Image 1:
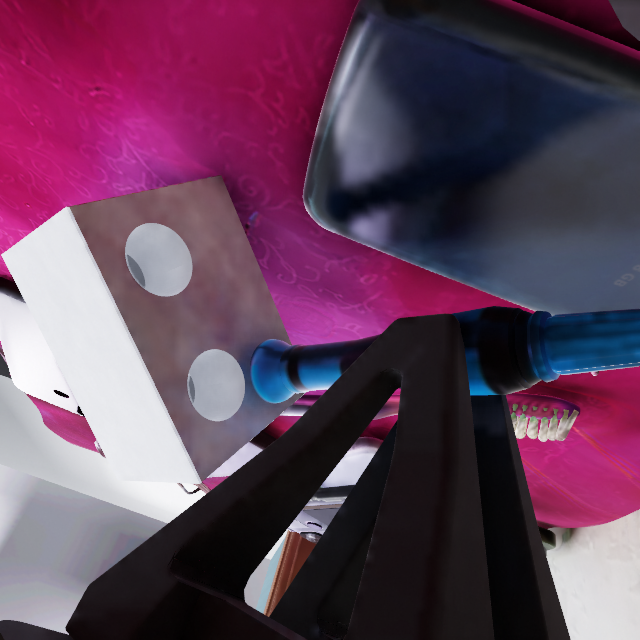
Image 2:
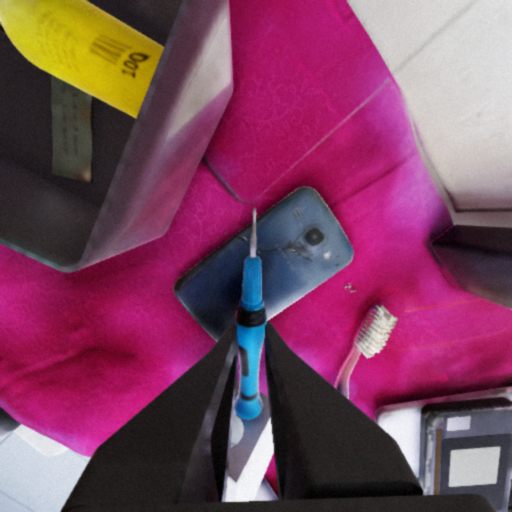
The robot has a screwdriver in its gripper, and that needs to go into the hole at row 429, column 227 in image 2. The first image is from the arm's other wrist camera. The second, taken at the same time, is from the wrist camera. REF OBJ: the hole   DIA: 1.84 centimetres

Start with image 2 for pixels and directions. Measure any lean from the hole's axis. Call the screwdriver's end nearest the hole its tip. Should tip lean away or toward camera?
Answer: toward
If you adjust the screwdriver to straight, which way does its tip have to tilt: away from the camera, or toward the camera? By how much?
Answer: Toward the camera, 3 degrees
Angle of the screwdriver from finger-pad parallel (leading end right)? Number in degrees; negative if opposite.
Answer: -3
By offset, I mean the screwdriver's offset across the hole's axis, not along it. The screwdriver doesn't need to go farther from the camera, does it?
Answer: No, it doesn't.
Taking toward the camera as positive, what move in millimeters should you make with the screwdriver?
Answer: 10.1 mm
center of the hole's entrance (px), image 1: (217, 384)
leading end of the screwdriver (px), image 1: (272, 371)
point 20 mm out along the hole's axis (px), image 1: (272, 376)
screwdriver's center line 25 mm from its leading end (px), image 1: (343, 364)
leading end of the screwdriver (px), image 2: (248, 405)
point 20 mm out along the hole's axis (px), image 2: (227, 401)
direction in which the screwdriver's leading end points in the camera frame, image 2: [-0.03, 0.96, 0.28]
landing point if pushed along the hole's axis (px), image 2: (248, 411)
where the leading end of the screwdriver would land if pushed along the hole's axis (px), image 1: (261, 372)
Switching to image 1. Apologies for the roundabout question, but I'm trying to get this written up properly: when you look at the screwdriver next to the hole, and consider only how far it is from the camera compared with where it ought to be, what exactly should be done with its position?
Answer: Move it closer to the camera
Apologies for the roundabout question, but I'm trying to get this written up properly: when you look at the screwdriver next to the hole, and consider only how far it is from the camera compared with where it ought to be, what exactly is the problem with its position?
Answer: It's too far from the camera
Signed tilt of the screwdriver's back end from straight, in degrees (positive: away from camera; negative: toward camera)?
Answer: -2°
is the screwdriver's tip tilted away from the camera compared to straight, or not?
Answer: yes
